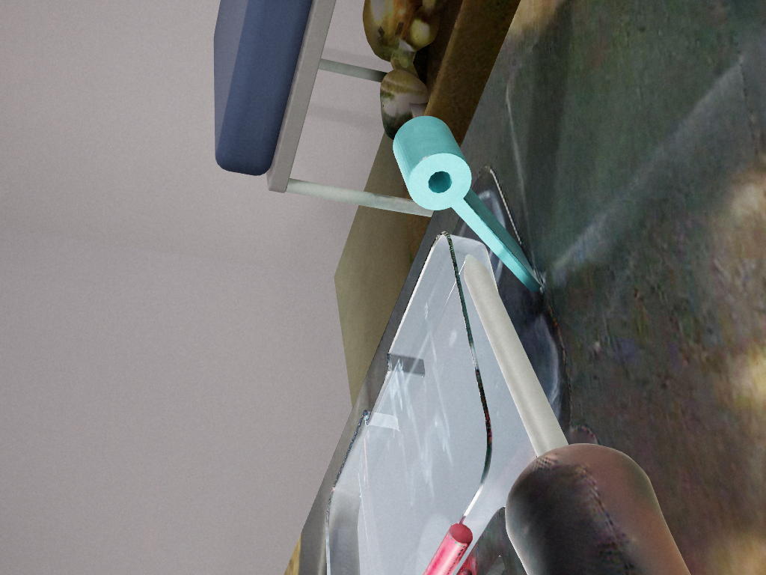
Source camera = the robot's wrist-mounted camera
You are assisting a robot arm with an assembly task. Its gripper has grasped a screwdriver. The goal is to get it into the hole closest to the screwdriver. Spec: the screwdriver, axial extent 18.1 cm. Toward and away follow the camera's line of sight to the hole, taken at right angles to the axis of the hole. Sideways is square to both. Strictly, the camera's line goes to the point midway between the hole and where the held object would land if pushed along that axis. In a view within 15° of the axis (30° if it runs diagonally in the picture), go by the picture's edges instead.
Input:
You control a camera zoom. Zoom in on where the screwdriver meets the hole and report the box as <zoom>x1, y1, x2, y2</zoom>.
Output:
<zoom>320, 100, 610, 390</zoom>
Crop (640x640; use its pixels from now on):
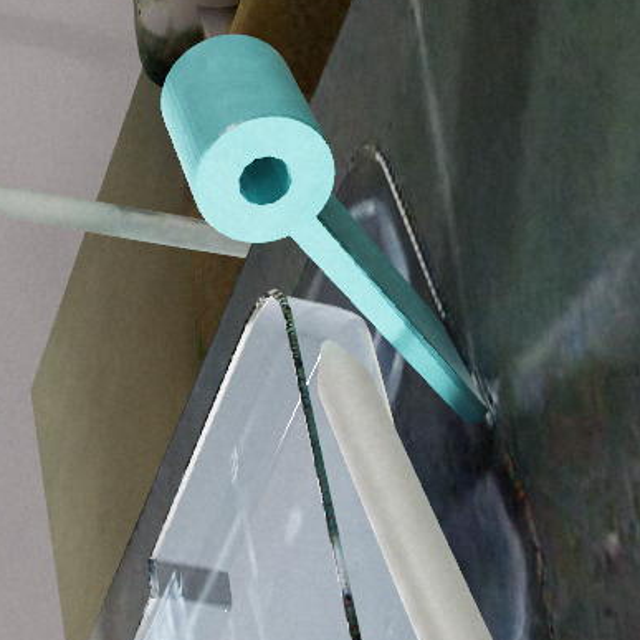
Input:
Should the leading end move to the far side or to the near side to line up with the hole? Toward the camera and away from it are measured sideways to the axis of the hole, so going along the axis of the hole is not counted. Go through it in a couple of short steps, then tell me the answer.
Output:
Leading end at x=328, y=346, hole at x=265, y=180
Gap along the axis ≈ 40.7 mm
Pushed straight in, it lands at x=247, y=162
Its miss has a component of 24.2 px to the near side
Scale that way ≈ 7.12 px/mm
Offset = 24.2 / 7.12 = 3.4 mm
Final answer: Far side
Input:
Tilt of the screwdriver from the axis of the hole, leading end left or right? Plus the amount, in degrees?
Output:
1° right
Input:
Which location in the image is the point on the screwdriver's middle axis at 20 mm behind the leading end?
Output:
x=369, y=446
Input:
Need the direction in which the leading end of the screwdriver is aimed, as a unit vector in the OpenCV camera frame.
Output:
[-0.12, -0.51, 0.85]
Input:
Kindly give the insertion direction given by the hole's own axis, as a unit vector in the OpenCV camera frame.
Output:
[-0.16, -0.57, 0.81]
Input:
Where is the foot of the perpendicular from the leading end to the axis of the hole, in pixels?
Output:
x=348, y=365
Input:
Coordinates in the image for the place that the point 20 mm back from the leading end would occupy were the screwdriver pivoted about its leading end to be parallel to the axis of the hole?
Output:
x=378, y=459
